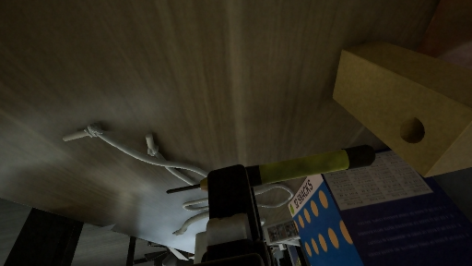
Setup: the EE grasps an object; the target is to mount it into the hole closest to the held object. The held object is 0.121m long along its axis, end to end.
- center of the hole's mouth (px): (411, 130)
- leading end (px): (370, 154)
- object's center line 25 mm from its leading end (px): (322, 161)
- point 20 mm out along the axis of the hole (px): (375, 139)
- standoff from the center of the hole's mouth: 25 mm
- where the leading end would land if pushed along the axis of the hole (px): (417, 143)
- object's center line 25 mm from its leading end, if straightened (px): (325, 165)
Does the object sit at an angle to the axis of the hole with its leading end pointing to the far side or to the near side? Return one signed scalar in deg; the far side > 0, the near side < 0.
-6
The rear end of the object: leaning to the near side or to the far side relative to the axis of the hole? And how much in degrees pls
6° to the far side
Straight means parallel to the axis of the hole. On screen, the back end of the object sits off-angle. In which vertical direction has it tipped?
Up
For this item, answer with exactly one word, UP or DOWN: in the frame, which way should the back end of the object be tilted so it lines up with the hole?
DOWN
